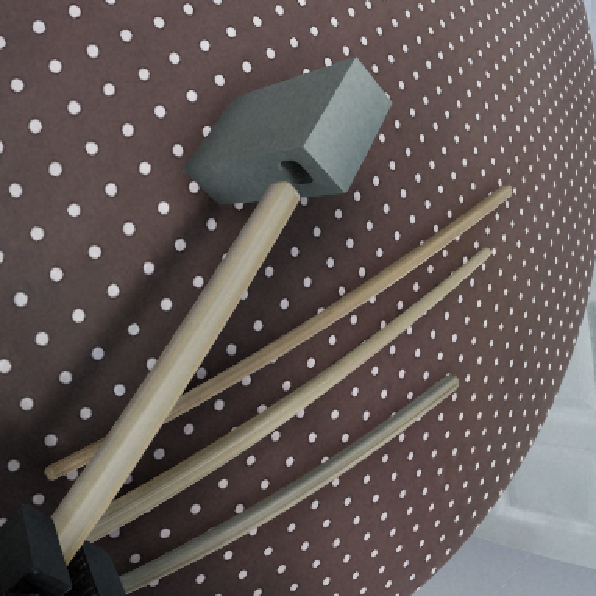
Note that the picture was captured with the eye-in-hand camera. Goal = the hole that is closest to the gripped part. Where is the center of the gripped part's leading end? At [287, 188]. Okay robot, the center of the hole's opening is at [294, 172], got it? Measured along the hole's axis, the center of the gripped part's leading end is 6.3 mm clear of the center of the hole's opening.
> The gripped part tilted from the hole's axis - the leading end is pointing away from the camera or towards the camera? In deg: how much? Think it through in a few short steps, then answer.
If it were straight, the gripped part would be seen about 63° from end-on
It's seen about 56° from end-on
Its rear end leans 63 - 56 = 7° towards the camera, so its leading end points away from the camera
So: 7° away

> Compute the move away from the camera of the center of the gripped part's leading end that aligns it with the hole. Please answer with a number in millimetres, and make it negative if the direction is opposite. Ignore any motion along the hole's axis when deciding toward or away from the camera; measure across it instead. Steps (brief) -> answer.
Leading end at [287, 188], hole at [294, 172]
Gap along the axis ≈ 6.3 mm
Pushed straight in, it lands at [299, 167]
Its miss has a component of 6.5 px towards the camera
Scale that way ≈ 2.06 px/mm
Offset = 6.5 / 2.06 = 3.2 mm
So: +3.2
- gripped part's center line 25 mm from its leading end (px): [235, 273]
